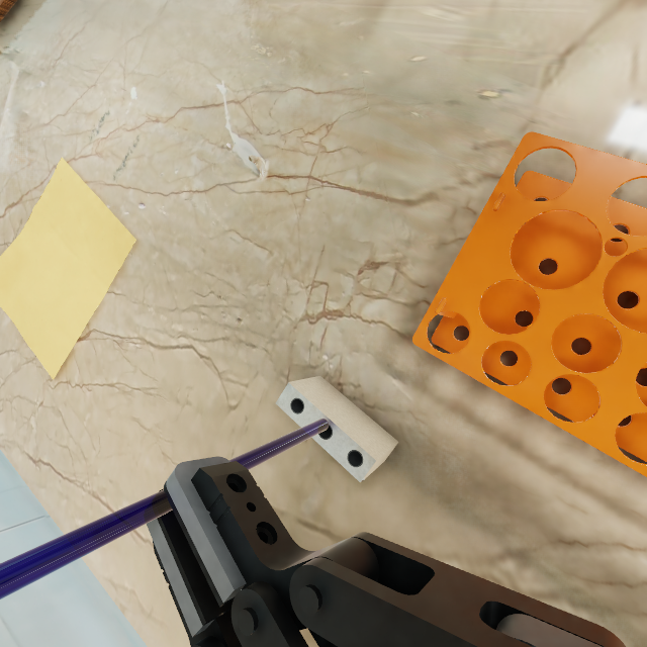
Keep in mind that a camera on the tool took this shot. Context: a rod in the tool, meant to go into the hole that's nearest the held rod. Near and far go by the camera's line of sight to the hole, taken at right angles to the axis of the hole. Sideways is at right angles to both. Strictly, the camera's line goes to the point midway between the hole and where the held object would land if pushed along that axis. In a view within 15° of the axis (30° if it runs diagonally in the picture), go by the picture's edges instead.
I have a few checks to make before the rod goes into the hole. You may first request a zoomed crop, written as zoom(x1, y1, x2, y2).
zoom(250, 370, 360, 480)
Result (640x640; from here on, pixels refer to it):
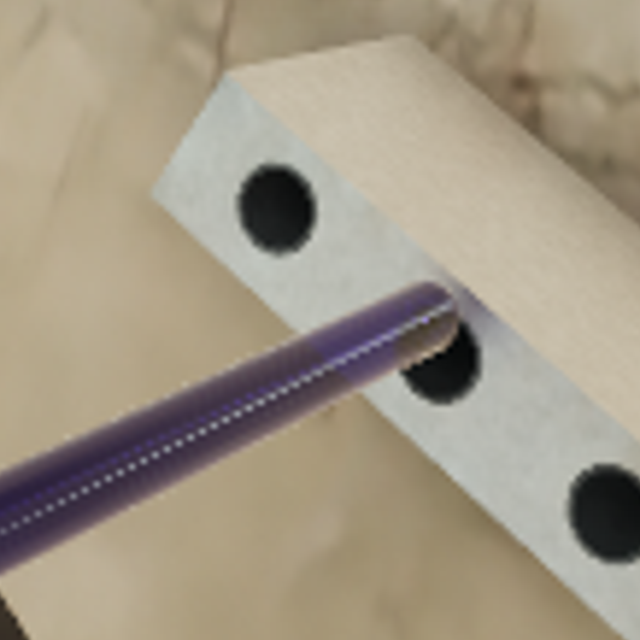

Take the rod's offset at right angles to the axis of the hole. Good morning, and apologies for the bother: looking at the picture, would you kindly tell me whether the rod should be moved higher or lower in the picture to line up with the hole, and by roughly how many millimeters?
Lower, by 3.7 mm

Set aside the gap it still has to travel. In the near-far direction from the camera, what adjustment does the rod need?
Move it farther from the camera.

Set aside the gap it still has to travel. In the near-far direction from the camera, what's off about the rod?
It's too near the camera.

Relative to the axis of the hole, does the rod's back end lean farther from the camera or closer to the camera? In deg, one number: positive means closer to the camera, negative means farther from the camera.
1

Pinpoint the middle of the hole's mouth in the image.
[438, 356]

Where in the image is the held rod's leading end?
[438, 310]

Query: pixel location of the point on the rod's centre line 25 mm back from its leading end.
[307, 373]

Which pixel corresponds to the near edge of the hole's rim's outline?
[472, 340]

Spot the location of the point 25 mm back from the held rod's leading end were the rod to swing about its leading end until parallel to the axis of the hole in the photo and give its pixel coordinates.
[302, 370]

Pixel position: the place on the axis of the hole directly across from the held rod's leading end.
[433, 358]

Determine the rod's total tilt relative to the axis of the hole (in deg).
1
